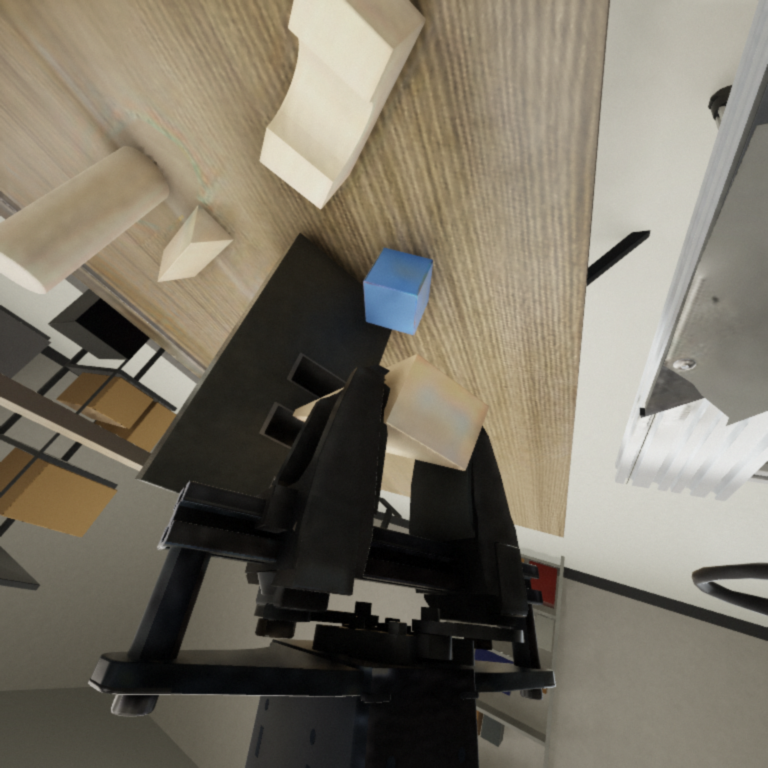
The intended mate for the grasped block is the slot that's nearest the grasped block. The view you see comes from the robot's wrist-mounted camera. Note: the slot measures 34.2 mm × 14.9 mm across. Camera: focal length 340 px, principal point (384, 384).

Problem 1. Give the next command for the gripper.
Tilt the grasped block's tail end 3° up in the image and 8° away from the camera, pivoting on its leading end. Shift the grasped block 2.6 mm down in the image and 7.4 mm towards the camera. Then guide it straight in.
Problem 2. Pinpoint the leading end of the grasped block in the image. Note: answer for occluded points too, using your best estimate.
(319, 426)
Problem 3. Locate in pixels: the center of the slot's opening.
(302, 435)
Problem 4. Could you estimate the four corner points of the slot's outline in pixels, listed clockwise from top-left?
(278, 405), (335, 436), (325, 463), (263, 433)
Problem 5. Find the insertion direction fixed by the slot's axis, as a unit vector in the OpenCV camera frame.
[-0.62, 0.20, 0.76]
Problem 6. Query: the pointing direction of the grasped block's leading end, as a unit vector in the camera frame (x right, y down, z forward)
[-0.52, 0.13, 0.85]
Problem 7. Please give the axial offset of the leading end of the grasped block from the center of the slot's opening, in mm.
4.9 mm
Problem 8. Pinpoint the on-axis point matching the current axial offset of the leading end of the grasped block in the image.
(306, 434)
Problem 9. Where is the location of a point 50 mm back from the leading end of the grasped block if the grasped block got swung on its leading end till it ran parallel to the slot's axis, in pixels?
(381, 411)
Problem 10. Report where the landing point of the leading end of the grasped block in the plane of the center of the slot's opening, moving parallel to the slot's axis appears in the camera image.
(314, 427)
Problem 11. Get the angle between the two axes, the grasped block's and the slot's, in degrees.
9°
